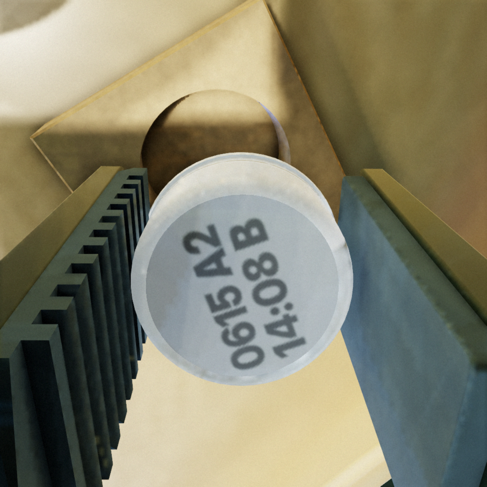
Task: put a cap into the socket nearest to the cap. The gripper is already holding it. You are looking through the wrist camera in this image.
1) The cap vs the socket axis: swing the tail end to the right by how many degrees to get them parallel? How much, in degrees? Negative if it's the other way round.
5
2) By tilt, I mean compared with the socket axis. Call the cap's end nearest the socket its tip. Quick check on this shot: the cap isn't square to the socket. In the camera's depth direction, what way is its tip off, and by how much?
Away from the camera, 11°
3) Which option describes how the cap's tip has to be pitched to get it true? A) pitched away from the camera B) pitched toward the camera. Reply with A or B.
B
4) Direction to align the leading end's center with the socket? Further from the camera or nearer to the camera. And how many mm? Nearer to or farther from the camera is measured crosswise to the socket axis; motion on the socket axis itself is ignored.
5.9 mm nearer
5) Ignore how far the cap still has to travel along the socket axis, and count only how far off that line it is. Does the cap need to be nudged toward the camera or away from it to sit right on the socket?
Toward it
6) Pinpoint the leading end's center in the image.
(240, 248)
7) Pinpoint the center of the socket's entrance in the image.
(217, 167)
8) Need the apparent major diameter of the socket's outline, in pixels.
151
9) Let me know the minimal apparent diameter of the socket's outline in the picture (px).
147
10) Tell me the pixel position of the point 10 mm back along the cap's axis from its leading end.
(241, 267)
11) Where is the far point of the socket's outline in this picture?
(242, 232)
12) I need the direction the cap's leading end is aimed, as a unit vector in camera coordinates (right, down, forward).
[-0.02, -0.26, 0.97]
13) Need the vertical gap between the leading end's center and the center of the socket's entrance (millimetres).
29.5
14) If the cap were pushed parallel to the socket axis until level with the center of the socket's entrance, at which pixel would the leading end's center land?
(220, 194)
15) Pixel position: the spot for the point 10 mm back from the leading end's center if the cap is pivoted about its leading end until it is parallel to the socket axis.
(251, 276)
